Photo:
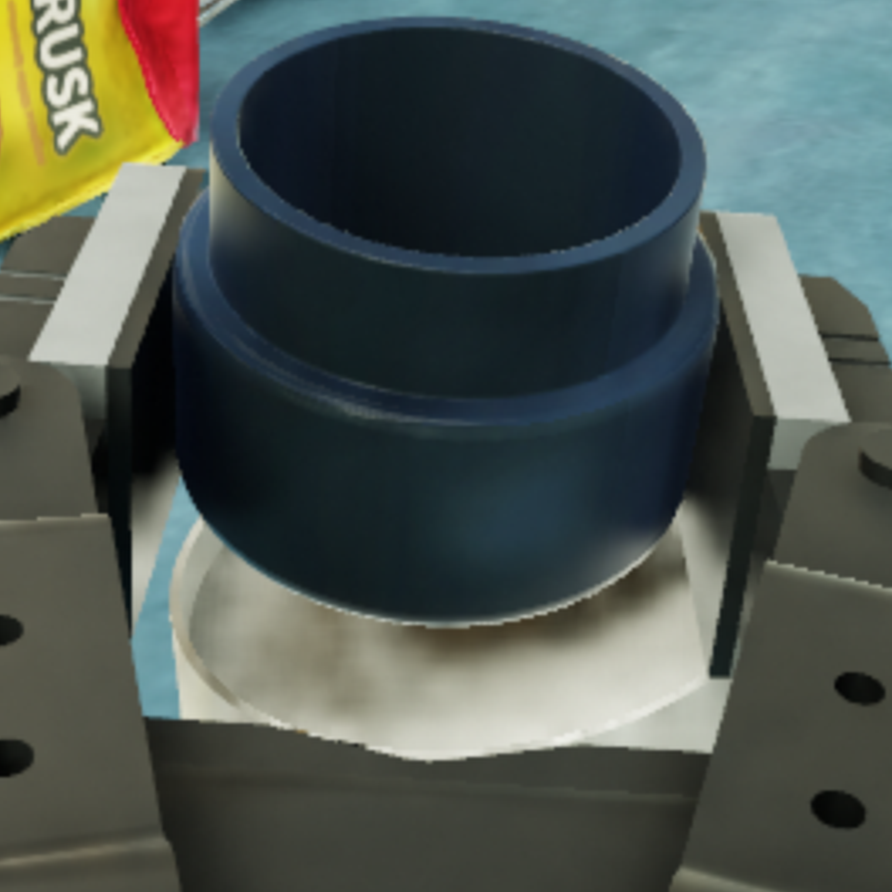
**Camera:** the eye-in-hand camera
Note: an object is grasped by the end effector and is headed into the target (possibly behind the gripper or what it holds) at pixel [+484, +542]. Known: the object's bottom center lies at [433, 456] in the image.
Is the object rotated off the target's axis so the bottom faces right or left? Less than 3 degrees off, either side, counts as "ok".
left
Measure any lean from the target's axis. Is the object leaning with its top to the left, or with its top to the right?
Top to the right
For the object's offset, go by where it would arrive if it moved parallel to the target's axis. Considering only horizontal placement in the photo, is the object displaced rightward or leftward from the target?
It's displaced leftward.
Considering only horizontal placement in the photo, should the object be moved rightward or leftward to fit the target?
It should be moved rightward.
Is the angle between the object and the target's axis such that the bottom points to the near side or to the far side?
far side
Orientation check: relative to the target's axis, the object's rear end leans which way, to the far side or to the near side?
near side
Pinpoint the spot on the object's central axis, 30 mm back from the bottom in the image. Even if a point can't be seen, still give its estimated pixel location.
[460, 141]
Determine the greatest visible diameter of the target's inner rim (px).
610 px
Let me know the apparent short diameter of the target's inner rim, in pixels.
355 px
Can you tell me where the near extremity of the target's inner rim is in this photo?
[517, 746]
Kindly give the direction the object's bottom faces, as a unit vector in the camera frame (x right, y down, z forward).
[-0.10, 0.80, 0.59]
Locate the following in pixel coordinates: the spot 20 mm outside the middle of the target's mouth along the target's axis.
[456, 337]
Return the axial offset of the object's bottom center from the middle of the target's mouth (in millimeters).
9.1 mm
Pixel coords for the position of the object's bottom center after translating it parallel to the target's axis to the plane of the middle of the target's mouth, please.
[447, 546]
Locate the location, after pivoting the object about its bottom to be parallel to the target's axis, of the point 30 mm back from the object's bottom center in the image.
[382, 118]
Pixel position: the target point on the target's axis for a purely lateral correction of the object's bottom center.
[472, 452]
